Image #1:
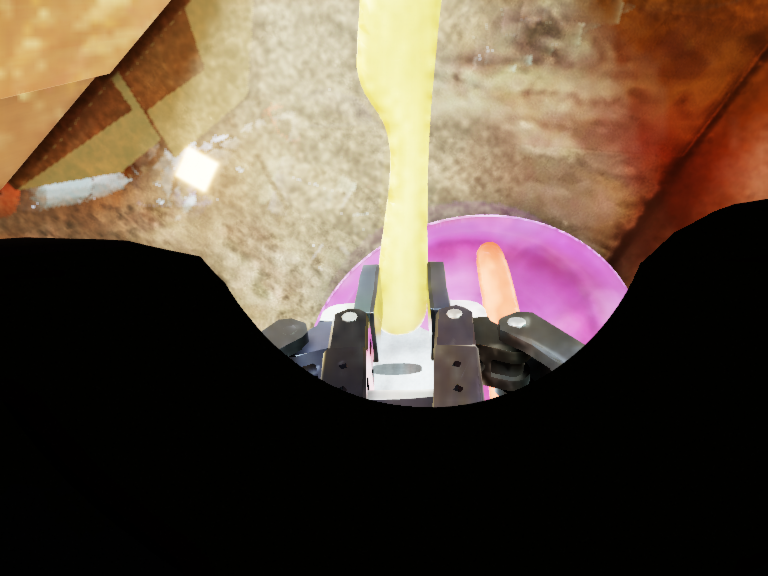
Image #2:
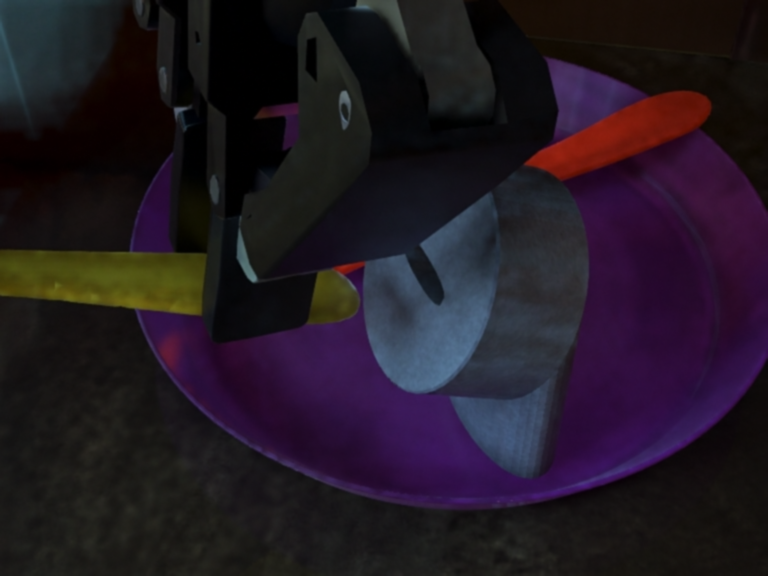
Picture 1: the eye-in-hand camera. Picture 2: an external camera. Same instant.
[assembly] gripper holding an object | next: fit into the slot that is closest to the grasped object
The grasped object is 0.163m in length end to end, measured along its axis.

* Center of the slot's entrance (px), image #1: x=396, y=369
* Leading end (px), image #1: x=400, y=333
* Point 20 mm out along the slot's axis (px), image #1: x=399, y=341
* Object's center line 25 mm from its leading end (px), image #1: x=400, y=293
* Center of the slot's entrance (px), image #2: x=423, y=269
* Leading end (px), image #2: x=355, y=292
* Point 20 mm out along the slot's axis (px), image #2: x=348, y=259
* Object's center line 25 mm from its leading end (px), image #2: x=257, y=288
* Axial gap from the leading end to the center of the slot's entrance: 13.2 mm
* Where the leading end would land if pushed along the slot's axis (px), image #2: x=403, y=298
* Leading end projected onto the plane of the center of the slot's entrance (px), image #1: x=397, y=351
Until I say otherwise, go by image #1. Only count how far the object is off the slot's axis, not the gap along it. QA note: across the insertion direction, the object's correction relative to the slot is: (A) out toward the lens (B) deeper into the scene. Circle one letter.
A
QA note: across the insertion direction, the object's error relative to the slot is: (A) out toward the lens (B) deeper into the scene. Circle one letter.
B
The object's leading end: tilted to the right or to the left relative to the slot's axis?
Right
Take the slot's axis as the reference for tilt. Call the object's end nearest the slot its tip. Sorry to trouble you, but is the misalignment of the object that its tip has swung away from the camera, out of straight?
No
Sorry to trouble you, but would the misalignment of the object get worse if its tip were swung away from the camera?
No
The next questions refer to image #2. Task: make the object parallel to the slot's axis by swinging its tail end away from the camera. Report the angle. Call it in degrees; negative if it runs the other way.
+1
